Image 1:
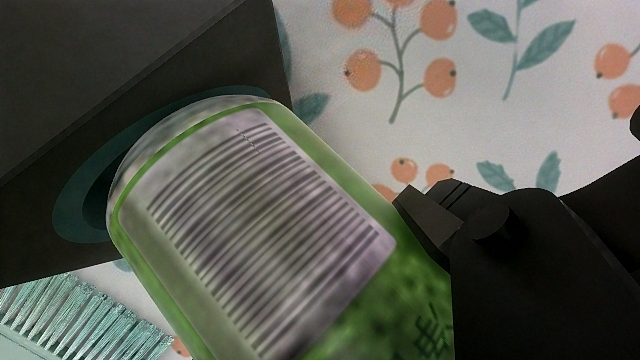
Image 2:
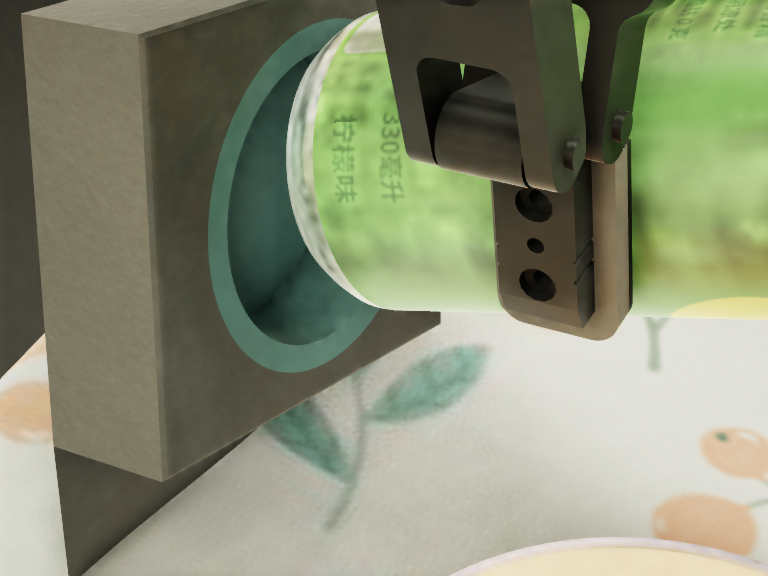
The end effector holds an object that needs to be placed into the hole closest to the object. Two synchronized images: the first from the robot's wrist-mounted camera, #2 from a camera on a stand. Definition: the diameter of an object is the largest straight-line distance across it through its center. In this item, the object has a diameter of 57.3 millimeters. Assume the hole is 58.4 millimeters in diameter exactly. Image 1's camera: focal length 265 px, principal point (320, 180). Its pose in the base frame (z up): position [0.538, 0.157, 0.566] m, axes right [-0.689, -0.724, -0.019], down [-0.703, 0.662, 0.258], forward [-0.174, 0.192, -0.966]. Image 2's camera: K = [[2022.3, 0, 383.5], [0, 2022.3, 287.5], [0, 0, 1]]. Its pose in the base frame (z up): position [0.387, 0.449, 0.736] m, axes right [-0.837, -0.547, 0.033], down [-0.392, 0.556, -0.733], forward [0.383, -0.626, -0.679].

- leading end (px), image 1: (206, 163)
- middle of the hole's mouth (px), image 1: (190, 169)
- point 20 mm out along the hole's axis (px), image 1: (230, 215)
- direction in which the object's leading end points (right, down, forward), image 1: [-0.69, -0.68, 0.24]
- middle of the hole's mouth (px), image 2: (322, 197)
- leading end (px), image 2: (359, 160)
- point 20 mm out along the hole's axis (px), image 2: (408, 216)
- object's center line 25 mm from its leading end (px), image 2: (470, 158)
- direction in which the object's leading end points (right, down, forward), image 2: [-0.83, -0.02, 0.56]
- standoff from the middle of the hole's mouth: 4.6 mm
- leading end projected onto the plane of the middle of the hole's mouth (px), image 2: (340, 157)
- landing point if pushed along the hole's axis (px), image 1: (196, 152)
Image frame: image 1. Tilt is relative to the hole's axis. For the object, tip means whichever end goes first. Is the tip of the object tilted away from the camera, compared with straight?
Yes
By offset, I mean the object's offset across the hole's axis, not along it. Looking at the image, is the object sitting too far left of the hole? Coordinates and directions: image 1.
No
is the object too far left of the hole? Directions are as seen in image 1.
no
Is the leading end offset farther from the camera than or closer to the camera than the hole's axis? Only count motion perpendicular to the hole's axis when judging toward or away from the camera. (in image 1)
closer
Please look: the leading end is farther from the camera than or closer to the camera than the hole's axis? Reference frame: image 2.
farther
